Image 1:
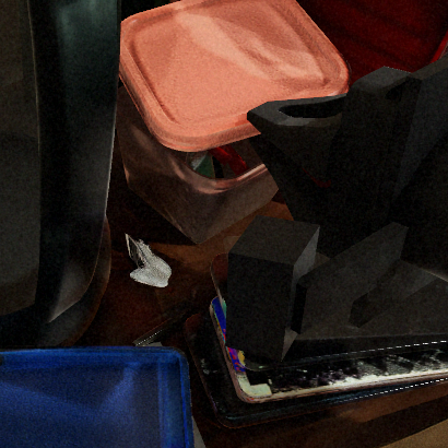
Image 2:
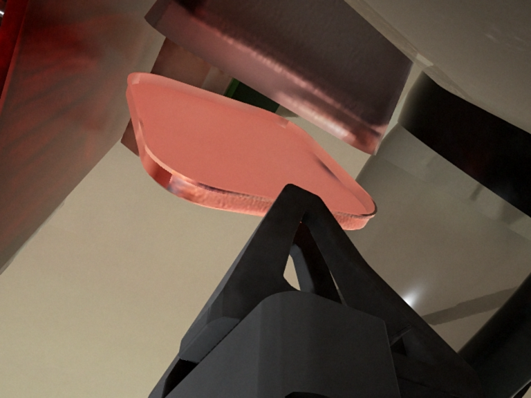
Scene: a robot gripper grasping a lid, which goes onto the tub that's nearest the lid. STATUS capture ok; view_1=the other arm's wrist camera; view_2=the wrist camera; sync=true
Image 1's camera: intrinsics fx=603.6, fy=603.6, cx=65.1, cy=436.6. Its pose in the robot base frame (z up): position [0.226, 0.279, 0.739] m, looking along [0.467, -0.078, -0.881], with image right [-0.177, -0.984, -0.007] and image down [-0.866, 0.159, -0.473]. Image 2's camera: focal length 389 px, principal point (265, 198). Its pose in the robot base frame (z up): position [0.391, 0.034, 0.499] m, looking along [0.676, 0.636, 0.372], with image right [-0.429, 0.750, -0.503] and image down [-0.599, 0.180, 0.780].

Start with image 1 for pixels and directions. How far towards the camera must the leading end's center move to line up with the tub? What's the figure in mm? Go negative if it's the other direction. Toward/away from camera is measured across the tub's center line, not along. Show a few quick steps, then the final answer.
Image 1: leading end at (223, 68), tub at (217, 108)
Image 2: leading end at (250, 137), tub at (266, 74)
Let g be the gap along the axis, d the offset away from image 1's camera, and s the offset to the right in image 1
s ≈ -1.5 mm
In image 1 it looks 18.8 mm out along the axis: 0.84 g + 0.54 d = 18.8
In image 2 it looks 7.7 mm across the axis (right is positive): -0.85 d - 0.52 s = 7.7
Solving: g = 27.6 mm, d = -8.1 mm
Final answer: -8.1
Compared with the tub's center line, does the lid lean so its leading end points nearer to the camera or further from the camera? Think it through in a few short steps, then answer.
If it were straight, the lid would be seen about 60° from end-on
It's seen about 56° from end-on
Its tail end leans 60 - 56 = 4° nearer to the camera, so its leading end points further from the camera
Final answer: further
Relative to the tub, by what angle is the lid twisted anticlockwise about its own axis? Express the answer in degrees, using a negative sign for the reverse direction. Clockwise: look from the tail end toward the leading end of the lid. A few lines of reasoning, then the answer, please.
Across its leading end, its midline runs from (130, 96) to (315, 40)
Matched to the tub, that would run from (148, 115) to (293, 23)
So it's rolled about 21° clockwise
Final answer: -21
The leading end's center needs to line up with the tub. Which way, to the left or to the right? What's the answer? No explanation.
right
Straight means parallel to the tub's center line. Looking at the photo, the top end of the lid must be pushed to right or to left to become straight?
right
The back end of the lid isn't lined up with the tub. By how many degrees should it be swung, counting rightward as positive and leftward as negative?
+5°
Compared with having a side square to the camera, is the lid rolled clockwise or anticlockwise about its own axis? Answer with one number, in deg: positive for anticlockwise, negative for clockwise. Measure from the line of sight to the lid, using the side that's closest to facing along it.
+28
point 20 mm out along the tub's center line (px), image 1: (224, 73)
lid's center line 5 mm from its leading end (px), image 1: (224, 58)
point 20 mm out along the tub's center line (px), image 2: (244, 113)
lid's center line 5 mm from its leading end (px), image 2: (246, 146)
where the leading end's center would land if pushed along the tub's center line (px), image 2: (280, 84)
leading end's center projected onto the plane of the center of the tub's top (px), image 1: (212, 116)
